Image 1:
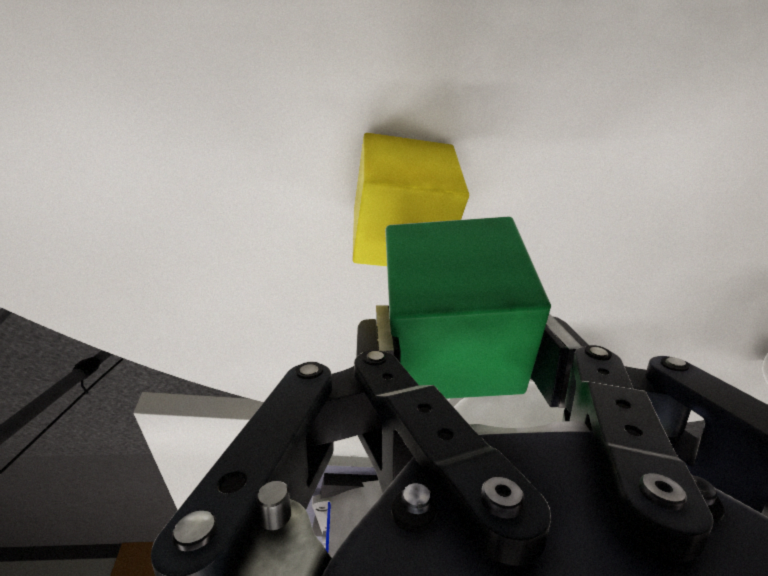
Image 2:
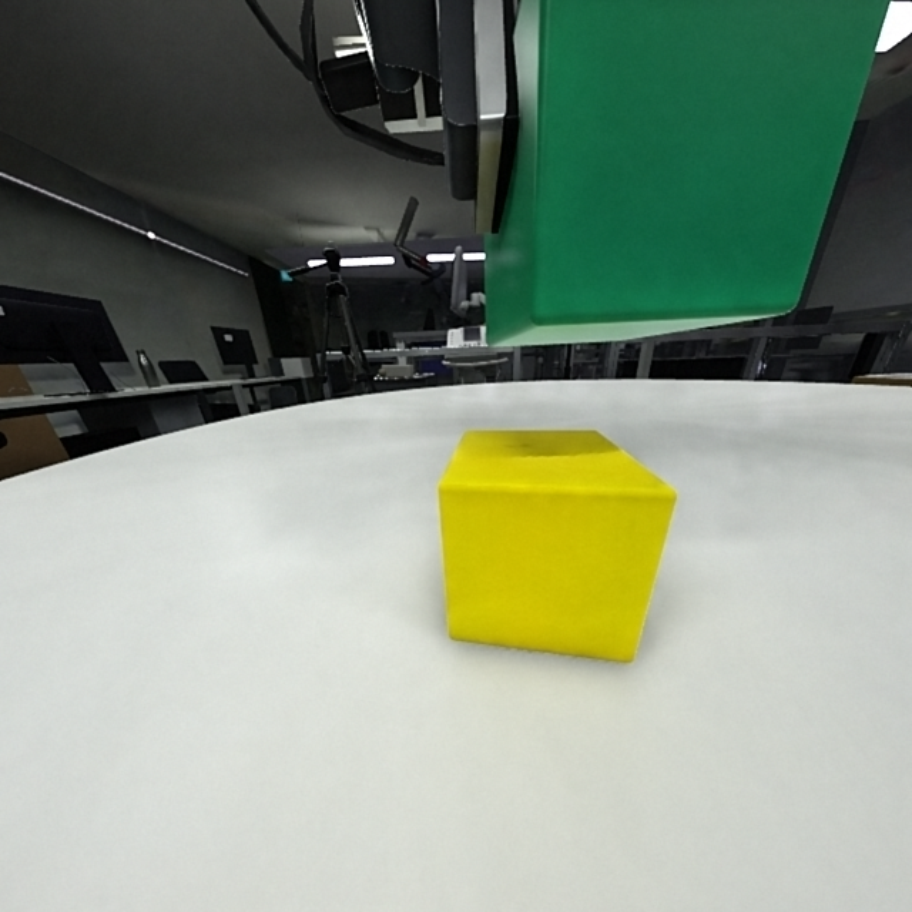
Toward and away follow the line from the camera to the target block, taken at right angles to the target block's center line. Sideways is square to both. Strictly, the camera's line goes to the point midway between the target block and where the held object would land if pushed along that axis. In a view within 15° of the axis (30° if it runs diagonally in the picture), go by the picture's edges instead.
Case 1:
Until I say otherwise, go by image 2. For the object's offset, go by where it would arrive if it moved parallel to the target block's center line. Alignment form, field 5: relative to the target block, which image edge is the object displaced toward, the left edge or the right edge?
Right edge

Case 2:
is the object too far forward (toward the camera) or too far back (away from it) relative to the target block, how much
too far back, 8.6 mm

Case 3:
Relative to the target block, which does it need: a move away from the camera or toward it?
toward
